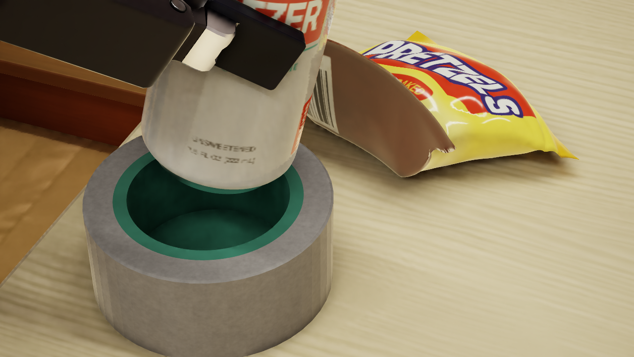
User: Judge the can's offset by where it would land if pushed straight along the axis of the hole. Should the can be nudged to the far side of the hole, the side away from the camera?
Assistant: No
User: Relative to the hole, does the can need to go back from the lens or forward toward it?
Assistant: Forward toward the lens, 6.9 mm.
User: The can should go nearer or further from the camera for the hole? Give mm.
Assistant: Nearer, 6.9 mm.
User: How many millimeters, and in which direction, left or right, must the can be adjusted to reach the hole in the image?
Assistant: 3.5 mm, left
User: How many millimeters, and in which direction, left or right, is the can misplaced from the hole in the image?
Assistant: 3.5 mm, right
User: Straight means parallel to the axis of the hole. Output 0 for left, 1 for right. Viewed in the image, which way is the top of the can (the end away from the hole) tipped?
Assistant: 1
